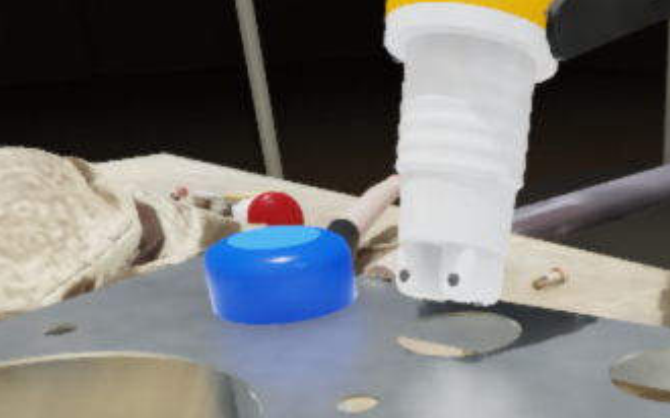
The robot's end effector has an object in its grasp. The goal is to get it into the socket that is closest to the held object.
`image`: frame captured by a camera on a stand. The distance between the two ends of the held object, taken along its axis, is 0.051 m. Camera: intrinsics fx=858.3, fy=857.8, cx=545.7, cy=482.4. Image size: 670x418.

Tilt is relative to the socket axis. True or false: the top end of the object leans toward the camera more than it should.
False
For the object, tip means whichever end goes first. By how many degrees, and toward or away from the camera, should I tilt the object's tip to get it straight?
20 degrees, away from the camera.
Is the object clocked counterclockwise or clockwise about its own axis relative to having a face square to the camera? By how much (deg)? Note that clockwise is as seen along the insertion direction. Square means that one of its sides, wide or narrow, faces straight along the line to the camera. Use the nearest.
Clockwise, 33°
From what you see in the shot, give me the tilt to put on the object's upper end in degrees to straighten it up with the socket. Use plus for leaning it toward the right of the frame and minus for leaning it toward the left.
-11°
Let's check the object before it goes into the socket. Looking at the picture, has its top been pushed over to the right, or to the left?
Right
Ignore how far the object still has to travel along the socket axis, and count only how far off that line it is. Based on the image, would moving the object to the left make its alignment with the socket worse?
Yes
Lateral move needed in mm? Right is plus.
1.6 mm
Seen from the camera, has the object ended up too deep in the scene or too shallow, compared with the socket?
Too shallow
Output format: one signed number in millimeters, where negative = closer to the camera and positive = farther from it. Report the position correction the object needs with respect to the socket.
6.2
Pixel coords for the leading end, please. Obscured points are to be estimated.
(447, 302)
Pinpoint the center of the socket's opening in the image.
(459, 332)
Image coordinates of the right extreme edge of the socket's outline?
(521, 328)
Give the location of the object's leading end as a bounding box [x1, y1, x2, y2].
[392, 295, 501, 309]
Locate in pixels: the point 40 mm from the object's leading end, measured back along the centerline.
(472, 42)
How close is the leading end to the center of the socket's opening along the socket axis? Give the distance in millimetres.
7.7 mm
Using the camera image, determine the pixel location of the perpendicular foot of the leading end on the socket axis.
(455, 289)
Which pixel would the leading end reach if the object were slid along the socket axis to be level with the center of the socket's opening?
(451, 346)
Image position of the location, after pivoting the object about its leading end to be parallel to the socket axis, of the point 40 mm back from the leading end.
(423, 25)
